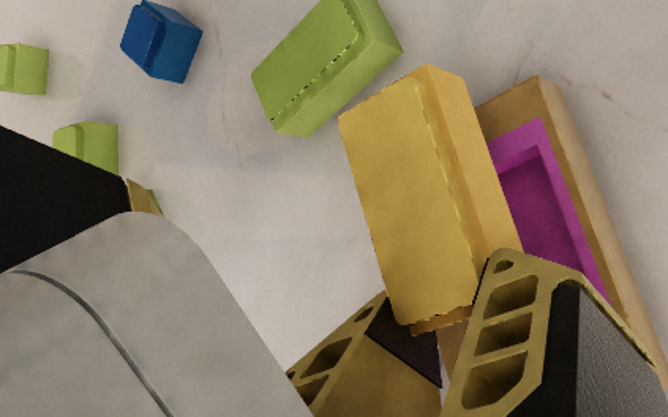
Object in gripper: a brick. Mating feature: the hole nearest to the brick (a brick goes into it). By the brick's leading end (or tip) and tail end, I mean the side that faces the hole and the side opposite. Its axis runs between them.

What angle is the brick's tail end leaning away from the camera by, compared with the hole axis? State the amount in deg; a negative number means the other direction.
-1
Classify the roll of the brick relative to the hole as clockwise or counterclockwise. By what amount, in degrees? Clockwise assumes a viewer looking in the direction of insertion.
0°
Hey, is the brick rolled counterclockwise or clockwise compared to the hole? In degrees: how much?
0°
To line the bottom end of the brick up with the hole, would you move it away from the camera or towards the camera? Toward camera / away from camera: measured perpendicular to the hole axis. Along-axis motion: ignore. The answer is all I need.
towards
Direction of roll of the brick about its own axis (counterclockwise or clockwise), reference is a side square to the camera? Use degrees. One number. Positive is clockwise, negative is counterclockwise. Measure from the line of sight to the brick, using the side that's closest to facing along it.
-24
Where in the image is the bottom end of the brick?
x=452, y=203
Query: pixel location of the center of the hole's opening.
x=525, y=260
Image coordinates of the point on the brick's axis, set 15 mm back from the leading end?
x=423, y=201
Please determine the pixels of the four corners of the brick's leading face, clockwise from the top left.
x=378, y=125, x=463, y=77, x=539, y=295, x=441, y=328
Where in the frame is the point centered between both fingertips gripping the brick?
x=463, y=279
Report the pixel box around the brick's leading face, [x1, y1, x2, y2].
[378, 77, 539, 328]
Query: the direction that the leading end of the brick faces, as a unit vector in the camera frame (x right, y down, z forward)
[0.52, 0.04, 0.86]
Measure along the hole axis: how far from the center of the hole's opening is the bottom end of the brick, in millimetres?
32.0 mm
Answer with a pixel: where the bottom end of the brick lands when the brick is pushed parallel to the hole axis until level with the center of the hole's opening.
x=502, y=205
